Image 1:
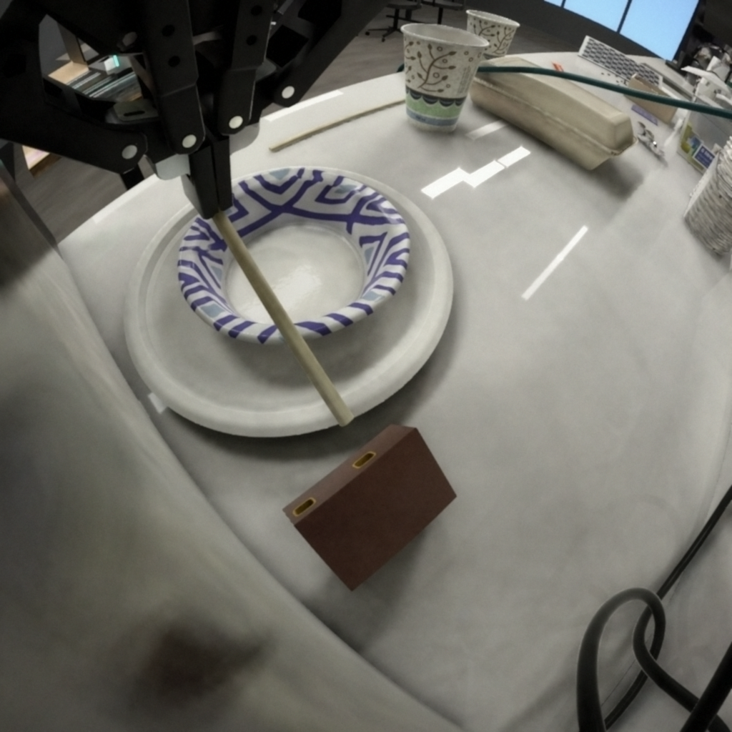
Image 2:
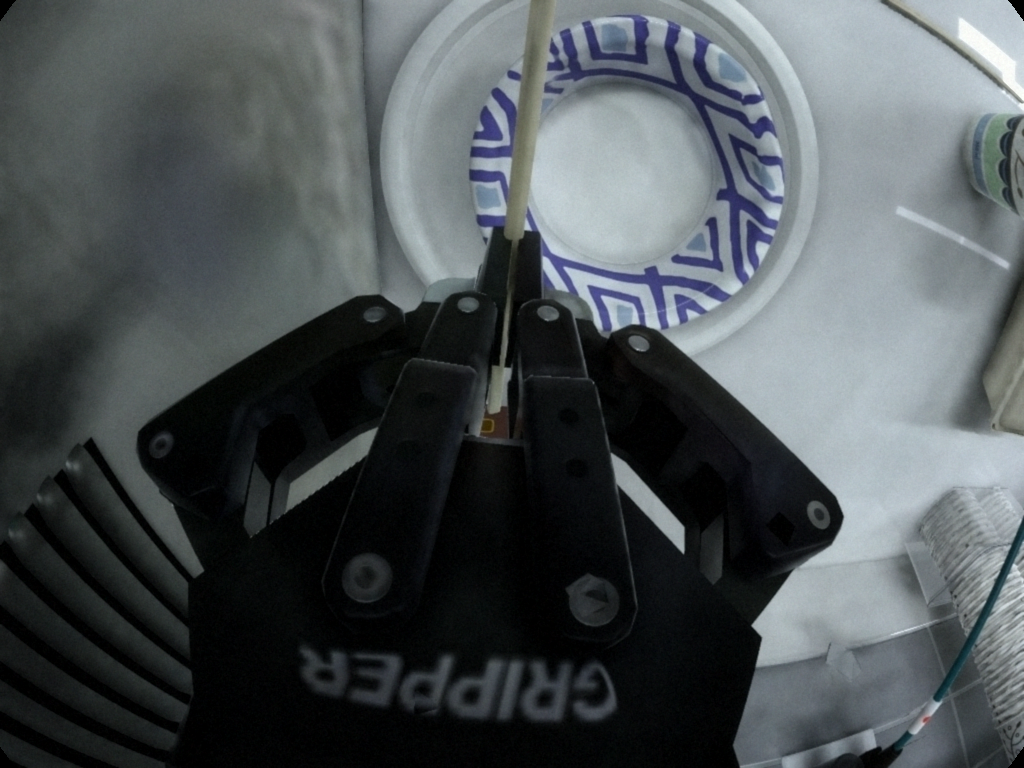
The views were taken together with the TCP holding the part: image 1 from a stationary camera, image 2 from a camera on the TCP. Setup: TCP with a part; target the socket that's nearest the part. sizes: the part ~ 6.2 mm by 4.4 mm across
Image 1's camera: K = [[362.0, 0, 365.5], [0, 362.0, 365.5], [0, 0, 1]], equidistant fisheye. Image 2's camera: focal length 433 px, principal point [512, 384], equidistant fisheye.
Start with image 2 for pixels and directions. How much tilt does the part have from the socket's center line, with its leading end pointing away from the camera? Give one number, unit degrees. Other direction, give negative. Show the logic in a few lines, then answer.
Leading end at [493, 409]
50 mm back along its center line: [498, 361]
If it were straight, that would be at [500, 362]
The difference has a component of 1.0 px farther from the camera
At about 2.14 px/mm, that's 1.0 / 2.14 = 0.5 mm
Its back end leans asin(0.5 / 50) = 1° that way, so its leading end points closer to the camera
So: -1
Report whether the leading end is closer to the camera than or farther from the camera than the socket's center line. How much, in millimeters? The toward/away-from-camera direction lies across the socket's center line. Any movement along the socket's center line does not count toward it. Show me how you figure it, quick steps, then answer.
Image 2: leading end at [493, 409], socket at [484, 425]
Image 1: leading end at [347, 422], socket at [364, 459]
Let g be the gap along the axis, d the offset away from image 2's camera, and s the offset to the right in image 2
s ≈ 3.6 mm
In image 2 it looks 8.5 mm out along the axis: 0.35 g + 0.94 d - 0.02 s = 8.5
In image 1 it looks 16.1 mm out along the axis: 0.93 g + 0.36 d + 0.08 s = 16.1
Solving: g = 15.7 mm, d = 3.3 mm
So: Farther, 3.3 mm
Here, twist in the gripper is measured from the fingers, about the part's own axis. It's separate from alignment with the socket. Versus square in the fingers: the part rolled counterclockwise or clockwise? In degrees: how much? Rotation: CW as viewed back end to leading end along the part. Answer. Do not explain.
Counterclockwise, 21°
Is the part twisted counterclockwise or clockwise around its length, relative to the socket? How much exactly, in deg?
Counterclockwise, 20°
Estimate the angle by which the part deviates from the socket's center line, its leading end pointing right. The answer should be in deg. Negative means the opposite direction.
1
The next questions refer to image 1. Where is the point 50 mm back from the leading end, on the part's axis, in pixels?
[278, 314]
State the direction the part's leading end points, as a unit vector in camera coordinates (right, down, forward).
[0.52, 0.84, 0.16]
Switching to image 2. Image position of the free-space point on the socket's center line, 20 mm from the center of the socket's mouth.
[486, 411]
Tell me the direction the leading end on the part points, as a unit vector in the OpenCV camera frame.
[-0.08, 0.45, 0.89]
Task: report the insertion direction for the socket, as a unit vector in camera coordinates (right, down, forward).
[-0.09, 0.44, 0.89]
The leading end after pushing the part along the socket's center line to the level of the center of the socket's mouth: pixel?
[492, 420]
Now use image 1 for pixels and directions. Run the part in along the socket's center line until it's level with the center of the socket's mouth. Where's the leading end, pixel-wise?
[367, 452]
